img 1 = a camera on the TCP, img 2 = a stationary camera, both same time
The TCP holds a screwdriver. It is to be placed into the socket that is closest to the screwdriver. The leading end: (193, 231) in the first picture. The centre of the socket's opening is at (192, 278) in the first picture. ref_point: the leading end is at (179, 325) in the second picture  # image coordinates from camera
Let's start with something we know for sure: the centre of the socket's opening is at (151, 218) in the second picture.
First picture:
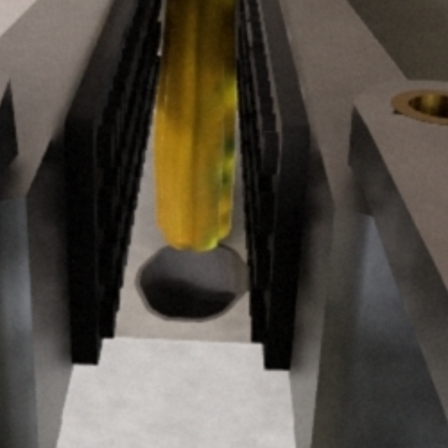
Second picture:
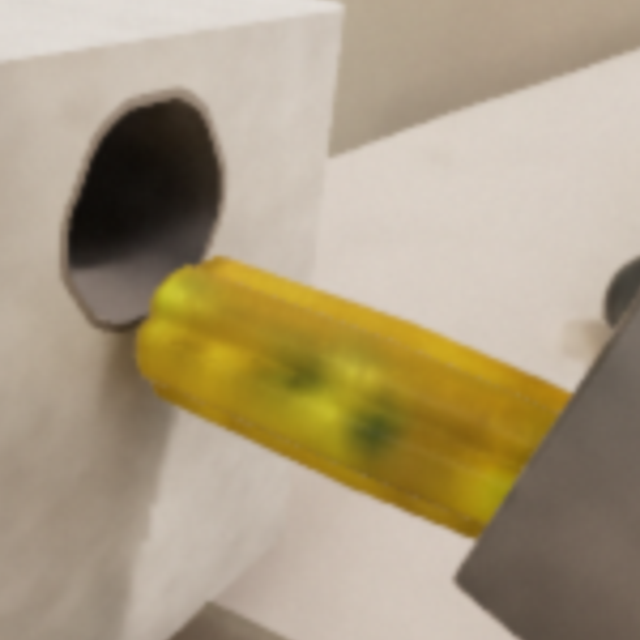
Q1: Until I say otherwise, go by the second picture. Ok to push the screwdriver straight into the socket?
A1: Not yet. Swing the screwdriver's rear end 8 deg further from the camera, pivoting on its leading end. Shift the screwdriver 7.1 mm toward the top of the picture and 5.0 mm nearer to the camera. Then guide it straight in.
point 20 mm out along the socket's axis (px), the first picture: (180, 188)
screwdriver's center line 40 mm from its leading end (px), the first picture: (199, 41)
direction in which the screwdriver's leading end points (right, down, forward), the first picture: [-0.05, 0.69, 0.72]
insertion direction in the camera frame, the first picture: [0.07, 0.73, 0.68]
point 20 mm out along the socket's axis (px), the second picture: (381, 297)
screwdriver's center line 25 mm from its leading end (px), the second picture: (443, 438)
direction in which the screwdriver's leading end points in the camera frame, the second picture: [-0.82, -0.34, 0.47]
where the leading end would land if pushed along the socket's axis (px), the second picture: (155, 316)
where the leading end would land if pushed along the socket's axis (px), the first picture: (195, 241)
